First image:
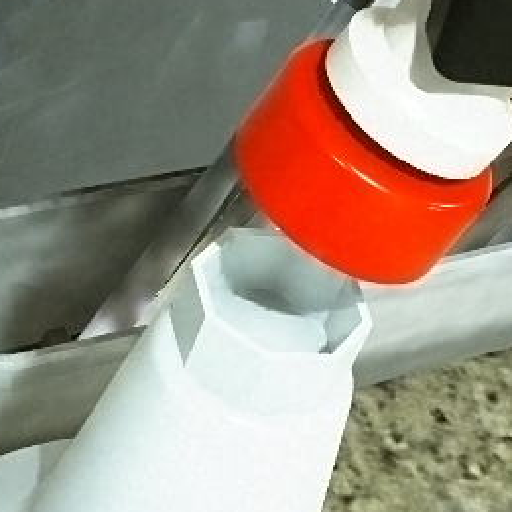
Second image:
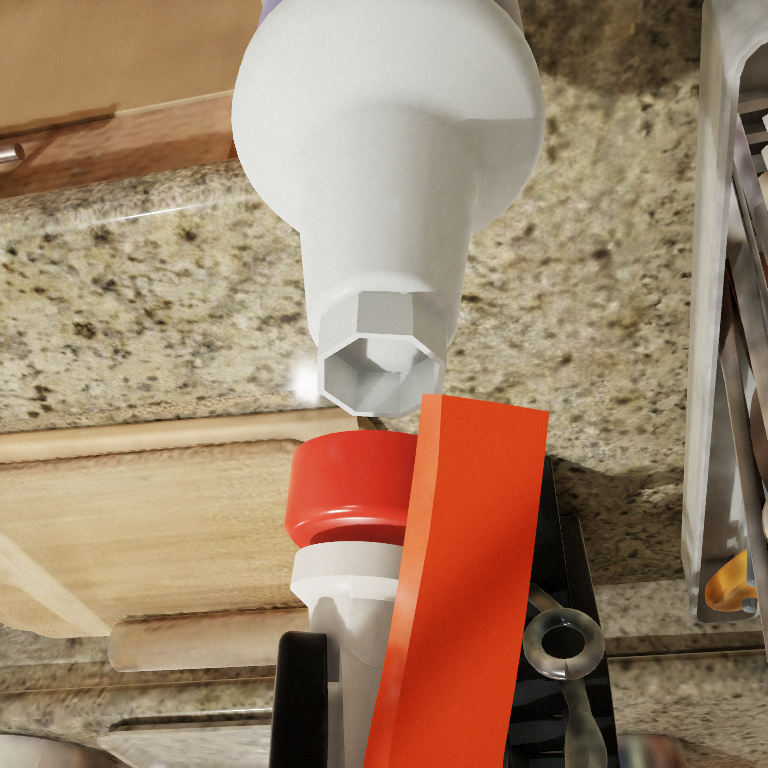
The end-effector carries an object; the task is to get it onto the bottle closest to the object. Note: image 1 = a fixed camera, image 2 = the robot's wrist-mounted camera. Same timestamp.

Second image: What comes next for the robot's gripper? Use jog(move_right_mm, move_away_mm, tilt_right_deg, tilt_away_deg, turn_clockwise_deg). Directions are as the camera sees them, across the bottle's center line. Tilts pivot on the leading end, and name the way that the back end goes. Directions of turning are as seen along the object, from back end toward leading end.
jog(-0.3, -2.0, 2, -12, 0)

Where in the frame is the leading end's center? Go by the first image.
x=340, y=192

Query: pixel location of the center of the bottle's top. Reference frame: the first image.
x=282, y=293

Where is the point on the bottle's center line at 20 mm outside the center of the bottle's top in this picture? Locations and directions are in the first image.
x=327, y=194

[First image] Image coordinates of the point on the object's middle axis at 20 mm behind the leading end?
x=418, y=91

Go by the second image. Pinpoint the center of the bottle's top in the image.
x=380, y=377

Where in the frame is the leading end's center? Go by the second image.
x=379, y=466

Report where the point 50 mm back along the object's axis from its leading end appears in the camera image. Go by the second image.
x=362, y=761

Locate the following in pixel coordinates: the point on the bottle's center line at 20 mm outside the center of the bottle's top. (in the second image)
x=378, y=459

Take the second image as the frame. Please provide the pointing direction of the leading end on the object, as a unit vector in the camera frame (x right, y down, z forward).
[0.05, -0.88, 0.47]

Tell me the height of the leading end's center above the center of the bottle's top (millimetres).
20 mm

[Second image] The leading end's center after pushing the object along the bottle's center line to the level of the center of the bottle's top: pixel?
x=382, y=384

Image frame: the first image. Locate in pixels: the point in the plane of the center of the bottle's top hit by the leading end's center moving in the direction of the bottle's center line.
x=294, y=291
